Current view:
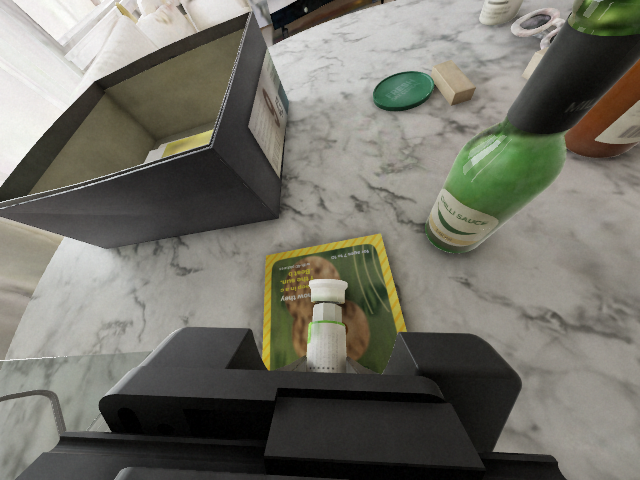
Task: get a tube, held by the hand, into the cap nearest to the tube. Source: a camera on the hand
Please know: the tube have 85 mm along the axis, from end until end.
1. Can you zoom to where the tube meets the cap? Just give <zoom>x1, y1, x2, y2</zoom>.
<zoom>270, 260, 380, 370</zoom>
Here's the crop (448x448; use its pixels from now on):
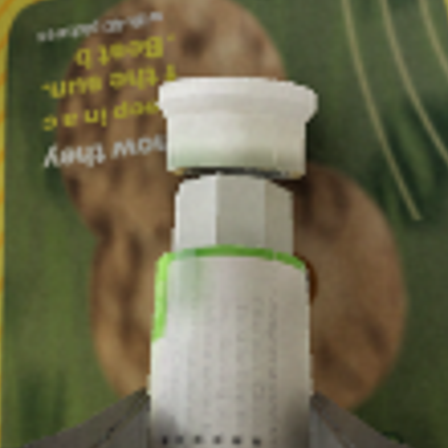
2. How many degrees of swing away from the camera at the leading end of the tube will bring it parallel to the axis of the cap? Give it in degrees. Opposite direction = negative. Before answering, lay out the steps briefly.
If it were straight, the tube would be seen about 87° from end-on
It's seen about 71° from end-on
Its tail end leans 87 - 71 = 16° towards the camera, so its leading end points away from the camera
Final answer: -16
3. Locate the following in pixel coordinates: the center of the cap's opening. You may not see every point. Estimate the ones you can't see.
[234, 173]
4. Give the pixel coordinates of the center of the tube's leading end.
[232, 195]
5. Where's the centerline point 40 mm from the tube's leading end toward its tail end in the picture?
[229, 427]
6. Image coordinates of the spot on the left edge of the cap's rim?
[174, 170]
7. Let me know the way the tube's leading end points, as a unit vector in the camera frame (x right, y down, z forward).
[0.04, -0.78, 0.62]
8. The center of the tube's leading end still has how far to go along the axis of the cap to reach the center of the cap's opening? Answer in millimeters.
4.6 mm
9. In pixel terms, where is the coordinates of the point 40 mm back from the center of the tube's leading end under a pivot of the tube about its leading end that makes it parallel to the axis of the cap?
[226, 424]
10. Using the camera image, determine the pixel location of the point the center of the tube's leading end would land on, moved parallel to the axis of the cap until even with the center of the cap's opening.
[233, 171]
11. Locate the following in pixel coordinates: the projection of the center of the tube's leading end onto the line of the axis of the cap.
[233, 196]
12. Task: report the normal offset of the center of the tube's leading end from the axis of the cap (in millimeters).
3.8 mm
